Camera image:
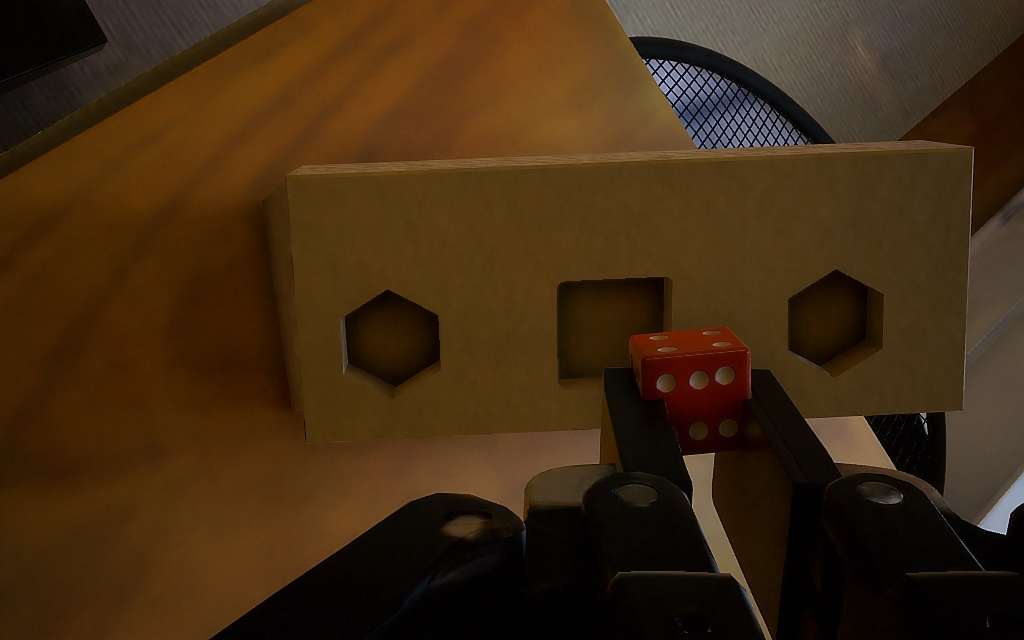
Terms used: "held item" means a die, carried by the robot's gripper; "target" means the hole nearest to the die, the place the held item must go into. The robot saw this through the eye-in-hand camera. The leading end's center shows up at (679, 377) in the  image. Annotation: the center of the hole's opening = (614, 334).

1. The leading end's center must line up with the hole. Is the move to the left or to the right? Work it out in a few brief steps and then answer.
Leading end at (679, 377), hole at (614, 334)
Gap along the axis ≈ 39.0 mm
Pushed straight in, it lands at (639, 323)
Its miss has a component of 24.2 px to the right
Scale that way ≈ 5.62 px/mm
Offset = 24.2 / 5.62 = 4.3 mm
Answer: left
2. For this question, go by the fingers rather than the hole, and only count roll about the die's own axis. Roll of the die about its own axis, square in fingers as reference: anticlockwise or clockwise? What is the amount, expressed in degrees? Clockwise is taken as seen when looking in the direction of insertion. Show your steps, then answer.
Across its leading end, its midline runs from (628, 382) to (730, 373)
Square in the fingers, that would run from (628, 377) to (730, 377)
So it's rolled about 5° anticlockwise
Answer: anticlockwise, 5 degrees
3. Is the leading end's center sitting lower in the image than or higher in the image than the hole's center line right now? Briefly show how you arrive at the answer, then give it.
Leading end at (679, 377), hole at (614, 334)
Gap along the axis ≈ 39.0 mm
Pushed straight in, it lands at (639, 323)
Its miss has a component of 10.6 px toward the top of the picture
Scale that way ≈ 5.53 px/mm
Offset = 10.6 / 5.53 = 1.9 mm
Answer: higher
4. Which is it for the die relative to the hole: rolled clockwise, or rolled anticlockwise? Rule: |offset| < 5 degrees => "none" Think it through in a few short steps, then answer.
Across its leading end, its midline runs from (628, 382) to (730, 373)
Matched to the hole, that would run from (628, 380) to (730, 375)
So it's rolled about 3° anticlockwise
Answer: none
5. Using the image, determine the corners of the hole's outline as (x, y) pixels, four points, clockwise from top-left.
(554, 281), (672, 276), (673, 385), (558, 391)
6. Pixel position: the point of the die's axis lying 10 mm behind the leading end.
(694, 395)
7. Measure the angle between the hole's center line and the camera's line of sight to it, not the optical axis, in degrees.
14 degrees
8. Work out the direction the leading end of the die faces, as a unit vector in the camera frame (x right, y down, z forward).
[-0.05, -0.19, 0.98]
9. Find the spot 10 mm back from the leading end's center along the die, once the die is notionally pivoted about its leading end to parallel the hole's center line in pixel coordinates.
(693, 395)
